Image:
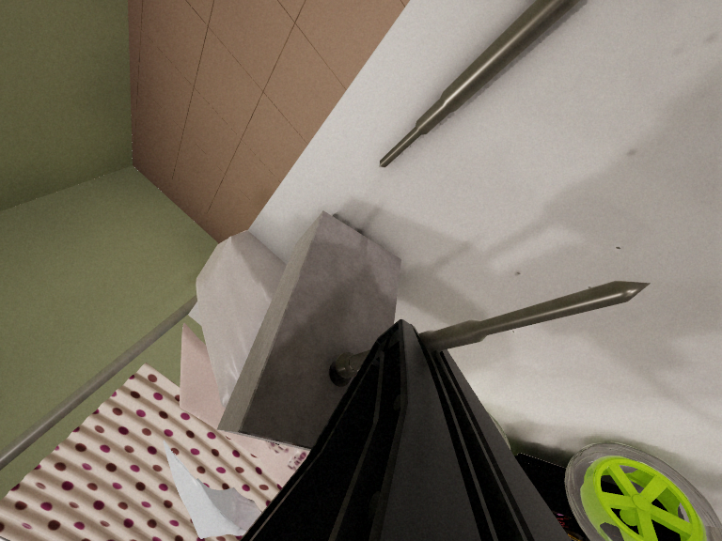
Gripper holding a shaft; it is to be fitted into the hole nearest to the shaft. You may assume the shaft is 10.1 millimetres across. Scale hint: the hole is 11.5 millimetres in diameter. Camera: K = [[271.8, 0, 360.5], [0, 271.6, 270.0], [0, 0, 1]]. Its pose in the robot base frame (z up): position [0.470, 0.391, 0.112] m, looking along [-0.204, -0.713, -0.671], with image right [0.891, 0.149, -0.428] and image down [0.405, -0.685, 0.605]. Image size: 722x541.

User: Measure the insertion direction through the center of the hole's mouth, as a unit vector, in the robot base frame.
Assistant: [-0.49, -0.87, 0.00]

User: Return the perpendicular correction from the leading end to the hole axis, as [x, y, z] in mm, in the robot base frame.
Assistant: [1.5, -0.8, 1.5]

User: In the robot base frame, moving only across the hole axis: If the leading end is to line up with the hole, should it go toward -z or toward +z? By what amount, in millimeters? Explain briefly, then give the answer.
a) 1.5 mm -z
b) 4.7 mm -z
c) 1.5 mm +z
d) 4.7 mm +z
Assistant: Move toward the bottom of the picture ≈ 2.3 mm, along [0.66, -0.37, 0.66]
Move away from the viewer ≈ 0.0 mm, along [0.58, -0.32, -0.75]
z: 2.3 × 0.66 + 0.0 × -0.75 = 1.5 mm
So: c

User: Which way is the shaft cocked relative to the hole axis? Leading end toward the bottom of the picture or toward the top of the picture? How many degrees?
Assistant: 0 degrees

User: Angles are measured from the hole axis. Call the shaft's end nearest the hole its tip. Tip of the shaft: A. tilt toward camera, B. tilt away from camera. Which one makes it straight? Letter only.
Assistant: A

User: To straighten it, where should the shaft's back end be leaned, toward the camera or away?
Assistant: It should be leaned away from the camera.

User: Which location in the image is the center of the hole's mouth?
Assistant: x=340, y=372

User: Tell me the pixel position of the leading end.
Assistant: x=346, y=365

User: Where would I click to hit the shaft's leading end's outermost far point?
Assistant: x=356, y=362

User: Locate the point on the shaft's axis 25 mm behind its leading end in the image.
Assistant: x=372, y=358

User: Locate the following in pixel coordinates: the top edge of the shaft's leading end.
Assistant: x=343, y=353

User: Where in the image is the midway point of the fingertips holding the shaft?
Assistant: x=406, y=348

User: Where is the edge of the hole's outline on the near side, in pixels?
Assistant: x=329, y=375

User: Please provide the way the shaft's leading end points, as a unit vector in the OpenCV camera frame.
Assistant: [-0.42, 0.39, 0.82]

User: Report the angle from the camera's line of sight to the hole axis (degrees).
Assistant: 31

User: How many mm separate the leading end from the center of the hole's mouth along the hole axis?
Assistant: 5.5 mm

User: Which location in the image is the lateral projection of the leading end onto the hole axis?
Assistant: x=347, y=370

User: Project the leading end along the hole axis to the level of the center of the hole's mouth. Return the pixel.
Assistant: x=339, y=367
